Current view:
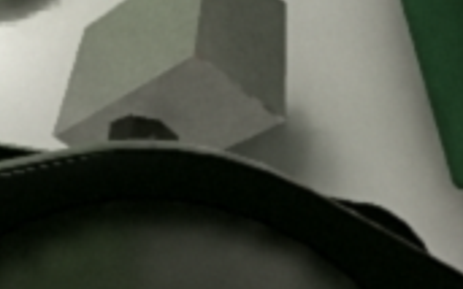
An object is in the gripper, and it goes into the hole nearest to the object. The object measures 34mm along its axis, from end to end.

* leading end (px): (154, 135)
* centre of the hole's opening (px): (142, 138)
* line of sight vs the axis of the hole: 57 degrees
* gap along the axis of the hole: 1 mm
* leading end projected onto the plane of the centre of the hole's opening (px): (155, 132)
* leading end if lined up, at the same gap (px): (142, 141)

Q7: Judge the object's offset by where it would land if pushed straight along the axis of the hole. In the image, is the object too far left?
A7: No
